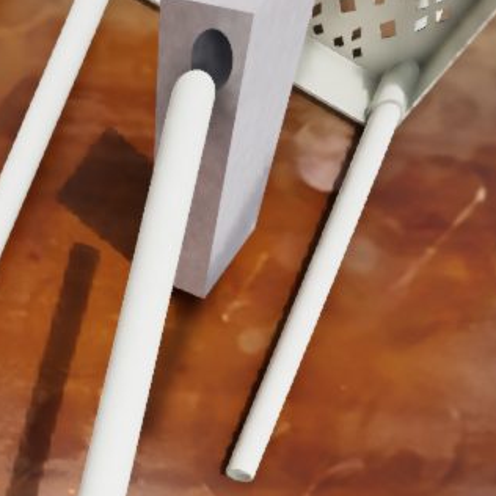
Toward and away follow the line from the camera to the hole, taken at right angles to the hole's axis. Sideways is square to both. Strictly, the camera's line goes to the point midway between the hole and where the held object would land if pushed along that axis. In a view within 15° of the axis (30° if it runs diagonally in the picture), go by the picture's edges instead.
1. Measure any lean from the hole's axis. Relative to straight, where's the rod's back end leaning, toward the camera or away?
It's leaning toward the camera.
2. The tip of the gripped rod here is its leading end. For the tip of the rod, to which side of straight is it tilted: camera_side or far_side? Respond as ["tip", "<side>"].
["tip", "far_side"]
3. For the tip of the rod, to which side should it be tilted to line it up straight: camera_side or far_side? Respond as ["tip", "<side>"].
["tip", "camera_side"]
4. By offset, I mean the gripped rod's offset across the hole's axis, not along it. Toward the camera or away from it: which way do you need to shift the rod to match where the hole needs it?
Toward
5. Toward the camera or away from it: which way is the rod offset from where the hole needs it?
Away
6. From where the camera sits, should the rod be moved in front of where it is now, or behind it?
in front
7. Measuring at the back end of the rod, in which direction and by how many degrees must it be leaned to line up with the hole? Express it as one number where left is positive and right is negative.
+20°
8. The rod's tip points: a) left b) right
a
